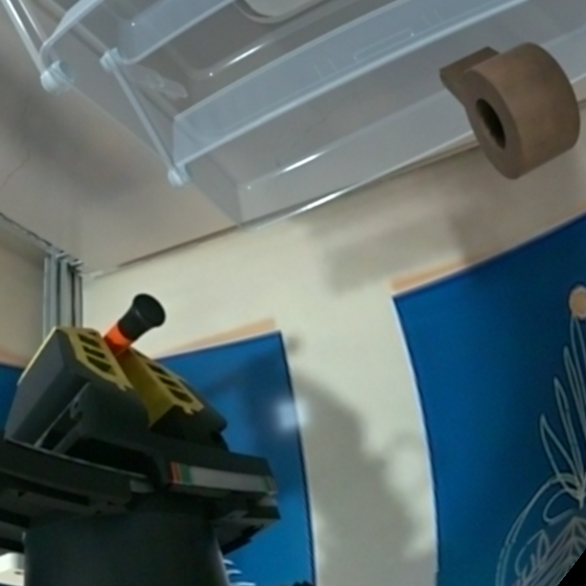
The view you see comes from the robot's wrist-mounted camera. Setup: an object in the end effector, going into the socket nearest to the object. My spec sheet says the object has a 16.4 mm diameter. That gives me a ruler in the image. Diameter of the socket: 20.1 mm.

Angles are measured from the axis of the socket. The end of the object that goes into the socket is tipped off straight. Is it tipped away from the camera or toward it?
toward
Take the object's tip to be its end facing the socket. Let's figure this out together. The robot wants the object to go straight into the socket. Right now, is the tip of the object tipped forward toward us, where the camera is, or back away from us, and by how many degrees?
Forward toward us, 4.0 degrees.
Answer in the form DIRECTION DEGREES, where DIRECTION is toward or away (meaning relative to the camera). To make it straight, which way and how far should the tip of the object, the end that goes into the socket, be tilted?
away 4.0
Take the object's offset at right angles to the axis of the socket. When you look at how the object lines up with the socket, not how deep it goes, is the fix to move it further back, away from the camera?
Yes
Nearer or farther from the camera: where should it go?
farther
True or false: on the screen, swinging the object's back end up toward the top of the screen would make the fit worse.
False
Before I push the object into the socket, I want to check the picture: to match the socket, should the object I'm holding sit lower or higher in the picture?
higher
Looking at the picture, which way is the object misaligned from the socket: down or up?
Down
